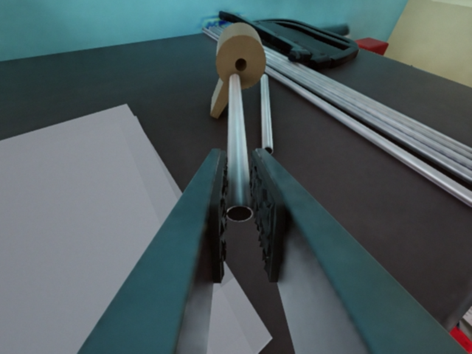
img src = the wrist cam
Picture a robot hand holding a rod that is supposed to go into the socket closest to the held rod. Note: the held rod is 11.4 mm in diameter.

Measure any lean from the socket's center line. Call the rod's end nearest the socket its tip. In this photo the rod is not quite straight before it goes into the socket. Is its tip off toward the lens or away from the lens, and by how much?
Away from the lens, 6.6°

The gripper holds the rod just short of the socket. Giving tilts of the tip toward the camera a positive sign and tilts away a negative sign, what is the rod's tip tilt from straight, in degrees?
-6.6°

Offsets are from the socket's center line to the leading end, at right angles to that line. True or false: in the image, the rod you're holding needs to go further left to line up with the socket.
False

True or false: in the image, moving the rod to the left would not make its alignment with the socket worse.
False

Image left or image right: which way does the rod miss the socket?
Image left

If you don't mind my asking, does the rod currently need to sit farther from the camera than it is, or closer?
closer

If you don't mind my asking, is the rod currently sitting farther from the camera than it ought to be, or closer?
farther
